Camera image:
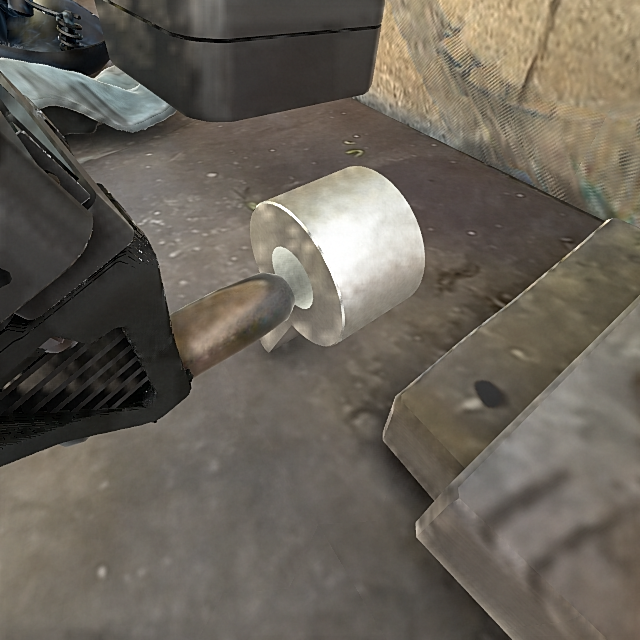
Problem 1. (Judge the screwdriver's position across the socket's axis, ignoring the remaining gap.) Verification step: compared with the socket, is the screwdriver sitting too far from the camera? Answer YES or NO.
YES

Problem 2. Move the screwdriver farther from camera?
No

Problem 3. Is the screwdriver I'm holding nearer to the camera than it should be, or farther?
It's farther than it should be.

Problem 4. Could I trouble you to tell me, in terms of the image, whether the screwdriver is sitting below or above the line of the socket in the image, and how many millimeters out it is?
Below, 2.7 mm

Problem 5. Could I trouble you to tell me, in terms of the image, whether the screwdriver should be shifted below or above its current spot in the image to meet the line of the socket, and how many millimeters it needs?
Above, 2.7 mm

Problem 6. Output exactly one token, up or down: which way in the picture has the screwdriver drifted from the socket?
down
